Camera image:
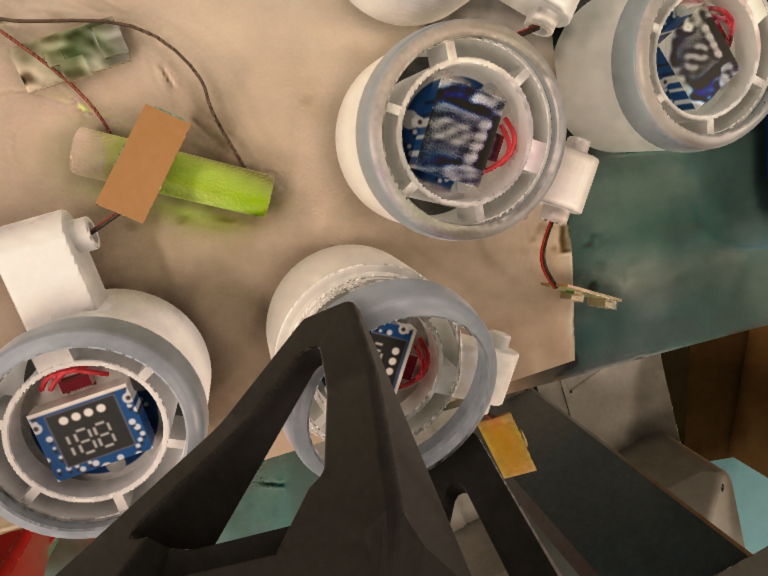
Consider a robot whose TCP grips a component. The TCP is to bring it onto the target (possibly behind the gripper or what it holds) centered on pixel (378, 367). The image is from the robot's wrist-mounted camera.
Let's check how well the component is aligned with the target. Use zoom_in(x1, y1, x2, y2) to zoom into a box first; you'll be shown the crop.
zoom_in(160, 170, 560, 570)
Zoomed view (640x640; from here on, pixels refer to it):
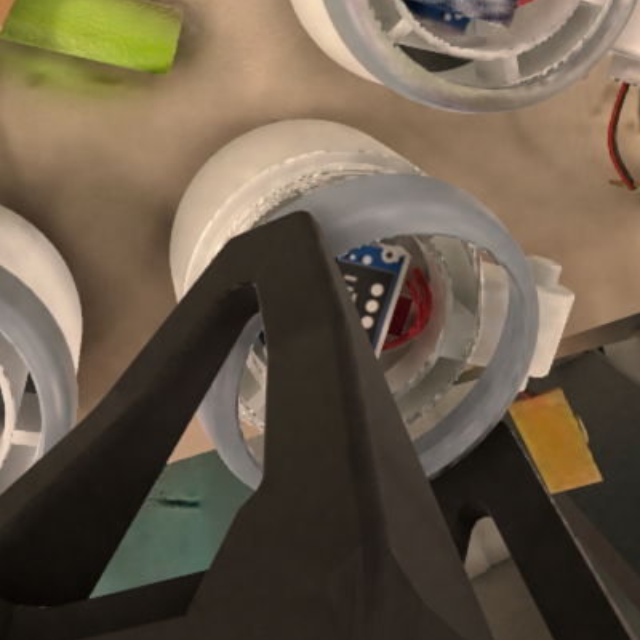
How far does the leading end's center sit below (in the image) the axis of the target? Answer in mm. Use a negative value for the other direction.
-0.3
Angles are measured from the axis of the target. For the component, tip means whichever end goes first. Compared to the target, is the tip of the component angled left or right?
Left.
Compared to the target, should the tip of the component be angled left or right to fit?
Right.
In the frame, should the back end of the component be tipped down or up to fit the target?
up
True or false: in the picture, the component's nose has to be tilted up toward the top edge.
False
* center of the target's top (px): x=348, y=315
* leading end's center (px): x=361, y=334
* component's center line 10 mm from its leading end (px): x=385, y=368
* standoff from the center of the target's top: 10.8 mm
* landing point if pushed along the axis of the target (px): x=347, y=313
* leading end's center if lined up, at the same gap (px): x=363, y=336
